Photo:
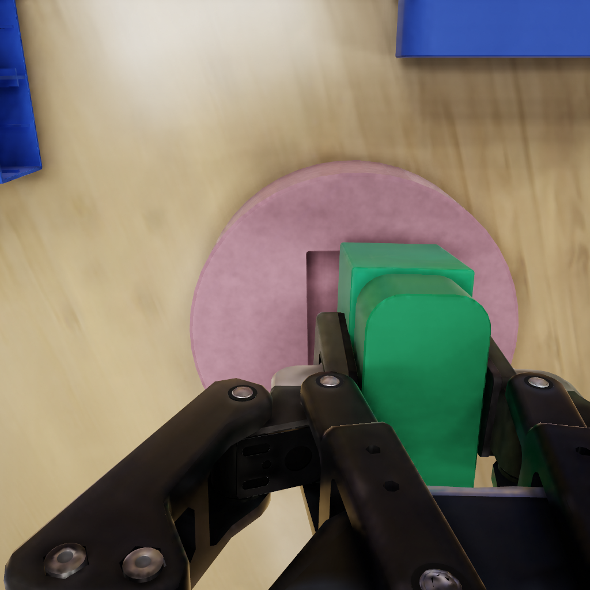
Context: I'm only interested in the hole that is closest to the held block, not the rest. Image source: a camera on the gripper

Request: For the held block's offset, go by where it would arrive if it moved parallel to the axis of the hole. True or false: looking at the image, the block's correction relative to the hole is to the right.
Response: False
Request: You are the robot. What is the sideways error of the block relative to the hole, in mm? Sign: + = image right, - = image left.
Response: +10.0 mm
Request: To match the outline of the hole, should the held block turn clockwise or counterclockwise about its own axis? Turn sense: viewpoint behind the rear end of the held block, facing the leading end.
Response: counterclockwise
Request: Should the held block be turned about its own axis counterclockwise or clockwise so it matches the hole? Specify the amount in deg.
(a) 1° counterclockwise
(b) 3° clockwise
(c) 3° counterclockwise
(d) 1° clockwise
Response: c
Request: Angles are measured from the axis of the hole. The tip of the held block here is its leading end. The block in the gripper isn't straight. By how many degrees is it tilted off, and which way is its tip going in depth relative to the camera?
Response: 6°, tip away from the camera
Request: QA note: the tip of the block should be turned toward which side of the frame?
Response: Right
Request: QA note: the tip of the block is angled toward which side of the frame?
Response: Left
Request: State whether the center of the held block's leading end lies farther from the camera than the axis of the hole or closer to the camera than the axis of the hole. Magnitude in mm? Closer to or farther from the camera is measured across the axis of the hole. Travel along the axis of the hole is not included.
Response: closer, 3.2 mm
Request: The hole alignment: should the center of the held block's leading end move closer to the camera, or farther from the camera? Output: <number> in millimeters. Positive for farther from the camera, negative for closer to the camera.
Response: +3.2
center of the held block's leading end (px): (383, 338)
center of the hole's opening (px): (352, 338)
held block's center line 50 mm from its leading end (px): (414, 405)
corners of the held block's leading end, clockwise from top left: (340, 242), (439, 244), (423, 427), (332, 426)
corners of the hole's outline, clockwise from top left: (306, 251), (402, 249), (395, 416), (308, 417)
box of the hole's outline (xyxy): [306, 249, 402, 417]
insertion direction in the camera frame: [0.02, -0.35, 0.94]
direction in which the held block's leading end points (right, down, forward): [0.00, -0.25, 0.97]
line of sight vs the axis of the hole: 25°
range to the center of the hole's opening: 20.8 cm
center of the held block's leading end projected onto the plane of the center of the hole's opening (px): (379, 323)
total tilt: 6°
